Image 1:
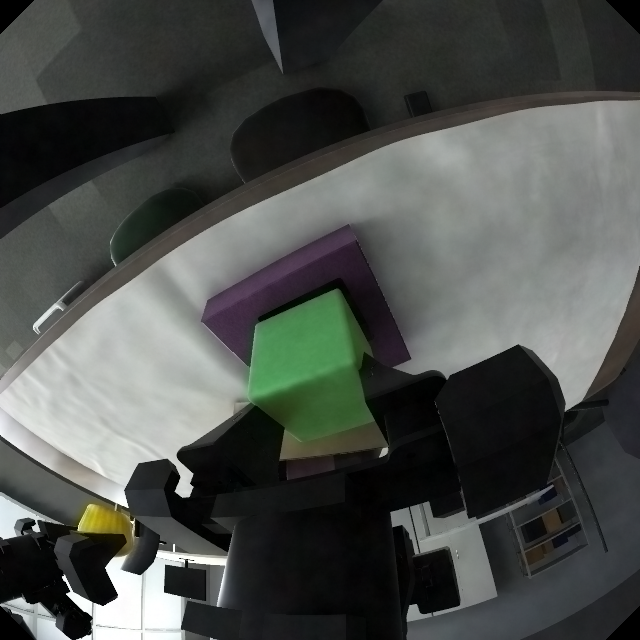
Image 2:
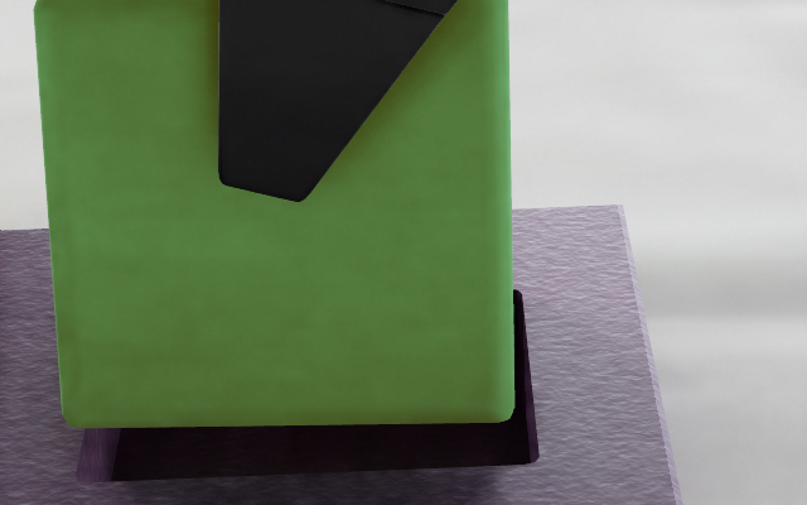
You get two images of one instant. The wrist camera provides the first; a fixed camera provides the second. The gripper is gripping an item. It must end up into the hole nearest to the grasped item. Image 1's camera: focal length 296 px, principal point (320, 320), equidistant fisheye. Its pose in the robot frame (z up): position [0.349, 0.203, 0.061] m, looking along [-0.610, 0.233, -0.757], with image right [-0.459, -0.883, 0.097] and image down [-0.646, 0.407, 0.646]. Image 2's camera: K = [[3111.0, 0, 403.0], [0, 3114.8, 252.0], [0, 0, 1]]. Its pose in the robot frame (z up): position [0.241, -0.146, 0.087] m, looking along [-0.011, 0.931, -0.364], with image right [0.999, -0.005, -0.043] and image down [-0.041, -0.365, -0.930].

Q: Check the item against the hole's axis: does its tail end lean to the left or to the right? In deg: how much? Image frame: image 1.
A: 1.1° left
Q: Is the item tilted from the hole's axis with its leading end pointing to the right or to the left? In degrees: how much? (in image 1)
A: 1.1° right
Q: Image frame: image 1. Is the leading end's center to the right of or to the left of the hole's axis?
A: left
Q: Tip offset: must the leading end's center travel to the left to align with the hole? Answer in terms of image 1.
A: no
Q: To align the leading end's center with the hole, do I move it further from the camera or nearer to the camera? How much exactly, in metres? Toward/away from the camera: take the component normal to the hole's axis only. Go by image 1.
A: 0.003 m nearer
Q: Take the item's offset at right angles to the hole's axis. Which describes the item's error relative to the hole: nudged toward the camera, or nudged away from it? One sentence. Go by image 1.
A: It's nudged away from the camera.
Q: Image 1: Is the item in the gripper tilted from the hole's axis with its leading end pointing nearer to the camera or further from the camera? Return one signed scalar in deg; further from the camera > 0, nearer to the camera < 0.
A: 0.5
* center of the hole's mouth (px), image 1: (319, 328)
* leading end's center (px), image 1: (315, 336)
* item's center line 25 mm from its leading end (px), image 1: (318, 363)
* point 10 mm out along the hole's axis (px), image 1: (320, 339)
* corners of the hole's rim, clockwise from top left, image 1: (256, 318), (340, 276), (375, 338), (302, 369)
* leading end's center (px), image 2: (300, 345)
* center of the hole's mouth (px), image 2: (312, 379)
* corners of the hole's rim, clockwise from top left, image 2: (112, 304), (521, 288), (540, 464), (73, 483)
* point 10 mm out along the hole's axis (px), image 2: (308, 313)
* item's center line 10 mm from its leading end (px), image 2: (298, 278)
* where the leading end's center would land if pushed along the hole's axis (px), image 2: (302, 369)
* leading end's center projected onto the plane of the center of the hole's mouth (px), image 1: (315, 332)
